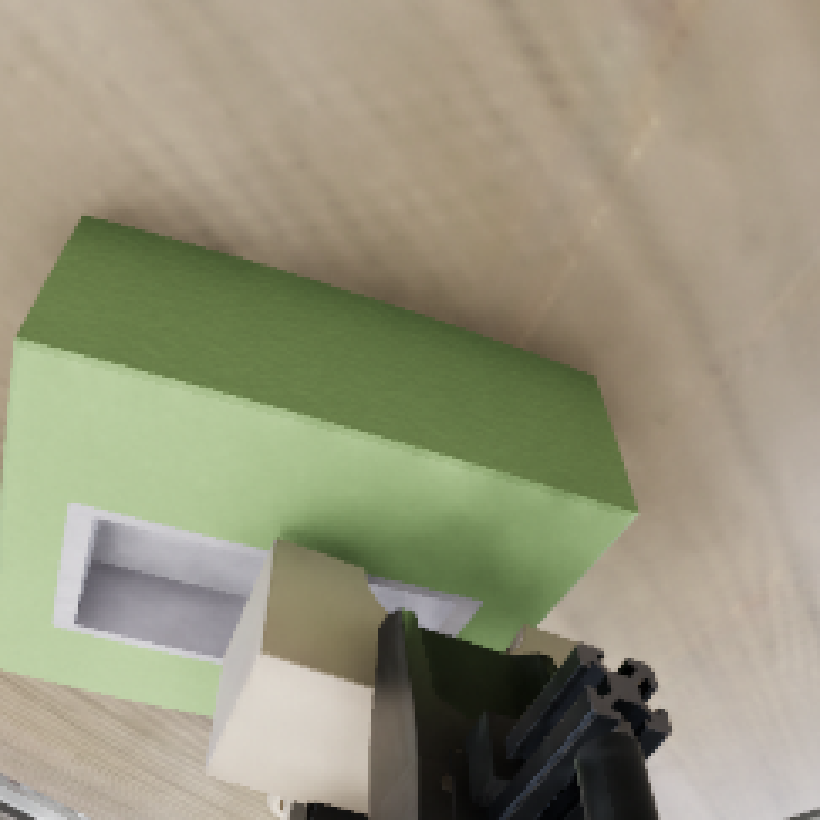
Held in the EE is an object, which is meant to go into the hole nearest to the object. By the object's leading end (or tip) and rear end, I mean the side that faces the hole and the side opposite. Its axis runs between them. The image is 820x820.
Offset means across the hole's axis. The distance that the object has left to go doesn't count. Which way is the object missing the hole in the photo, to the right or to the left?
It's missing it to the right.
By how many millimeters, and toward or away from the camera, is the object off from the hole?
3 mm toward the camera.
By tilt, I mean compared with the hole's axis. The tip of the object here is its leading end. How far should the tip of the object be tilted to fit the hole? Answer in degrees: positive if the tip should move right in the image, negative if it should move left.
-2°
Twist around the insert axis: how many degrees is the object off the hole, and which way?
2°, clockwise
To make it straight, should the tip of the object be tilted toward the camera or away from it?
The tip should be tilted 15° toward the camera.
